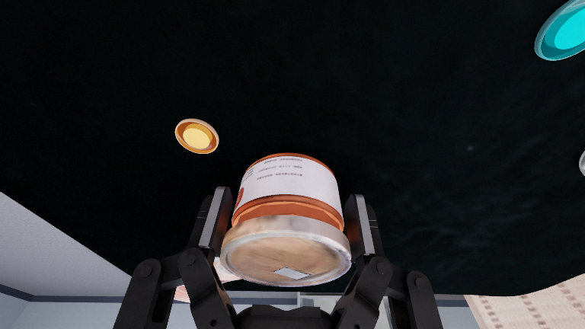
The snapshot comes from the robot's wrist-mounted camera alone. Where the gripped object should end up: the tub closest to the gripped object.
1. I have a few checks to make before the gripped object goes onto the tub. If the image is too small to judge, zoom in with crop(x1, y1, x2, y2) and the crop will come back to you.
crop(200, 120, 390, 310)
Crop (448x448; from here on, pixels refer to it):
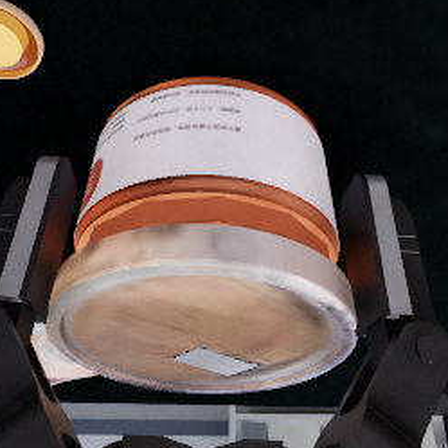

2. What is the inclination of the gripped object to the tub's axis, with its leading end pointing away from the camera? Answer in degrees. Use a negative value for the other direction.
0.5

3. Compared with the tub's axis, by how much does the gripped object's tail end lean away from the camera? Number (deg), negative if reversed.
-0.5

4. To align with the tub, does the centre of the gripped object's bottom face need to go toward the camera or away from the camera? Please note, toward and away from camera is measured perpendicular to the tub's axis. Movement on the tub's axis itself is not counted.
Away

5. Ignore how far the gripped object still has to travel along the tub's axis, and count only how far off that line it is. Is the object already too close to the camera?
Yes
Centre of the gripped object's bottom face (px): (202, 305)
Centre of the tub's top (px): (205, 290)
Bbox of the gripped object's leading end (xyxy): [53, 223, 352, 361]
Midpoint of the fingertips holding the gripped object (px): (211, 169)
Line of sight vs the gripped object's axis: 65.2 degrees
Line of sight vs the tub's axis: 64.1 degrees
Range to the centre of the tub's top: 16.5 cm
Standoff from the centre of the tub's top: 7 mm
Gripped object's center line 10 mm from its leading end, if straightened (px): (201, 341)
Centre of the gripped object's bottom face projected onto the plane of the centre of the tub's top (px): (203, 283)
